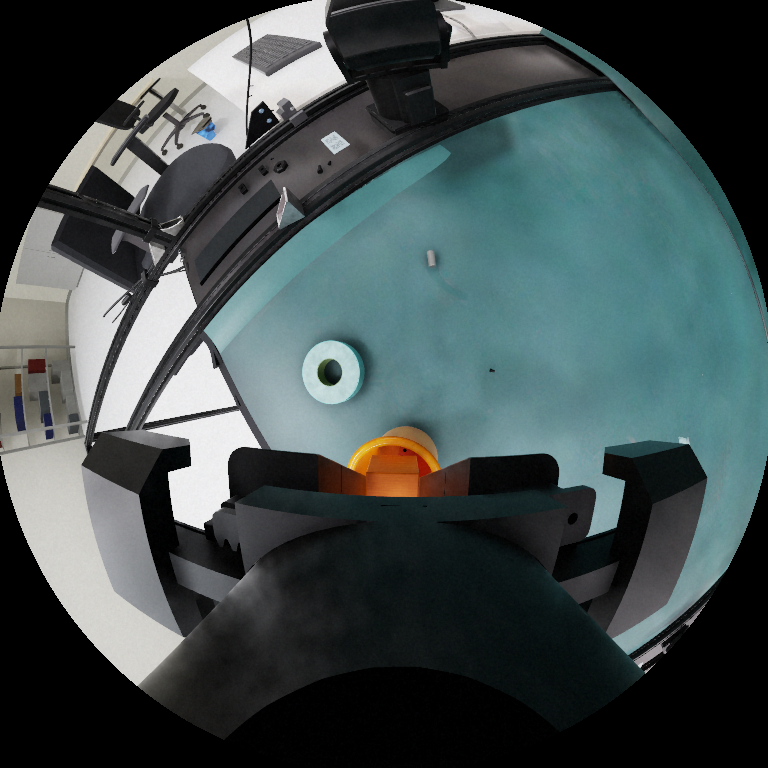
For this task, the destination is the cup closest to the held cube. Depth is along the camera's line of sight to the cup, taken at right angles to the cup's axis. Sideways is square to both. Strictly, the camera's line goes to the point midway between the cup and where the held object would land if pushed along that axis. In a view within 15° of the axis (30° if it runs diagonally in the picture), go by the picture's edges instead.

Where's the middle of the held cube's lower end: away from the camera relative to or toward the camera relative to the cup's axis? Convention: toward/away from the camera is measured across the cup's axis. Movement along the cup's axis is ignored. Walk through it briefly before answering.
Leading end at [393, 475], cup at [392, 485]
Gap along the axis ≈ 2.4 mm
Pushed straight in, it lands at [394, 473]
Its miss has a component of 11.2 px toward the camera
Scale that way ≈ 1.5 px/mm
Offset = 11.2 / 1.5 = 7.5 mm
=> toward
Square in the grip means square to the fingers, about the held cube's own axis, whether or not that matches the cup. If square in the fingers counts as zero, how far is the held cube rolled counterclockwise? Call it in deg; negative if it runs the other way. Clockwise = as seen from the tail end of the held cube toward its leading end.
1
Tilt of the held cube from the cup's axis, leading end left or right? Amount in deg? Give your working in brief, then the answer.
Leading end at [393, 475]
20 mm back along its center line: [392, 491]
If it were straight, that would be at [385, 489]
The difference has a component of 6.5 px right
At about 1.96 px/mm, that's 6.5 / 1.96 = 3.3 mm
Its tail end leans asin(3.3 / 20) = 9° that way, so its leading end points left
=> left, 9°
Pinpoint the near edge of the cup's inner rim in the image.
[410, 449]
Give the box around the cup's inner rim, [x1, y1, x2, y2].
[352, 444, 435, 520]
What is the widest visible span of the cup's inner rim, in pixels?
85 px
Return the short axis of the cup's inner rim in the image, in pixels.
74 px
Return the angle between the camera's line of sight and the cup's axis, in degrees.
27°
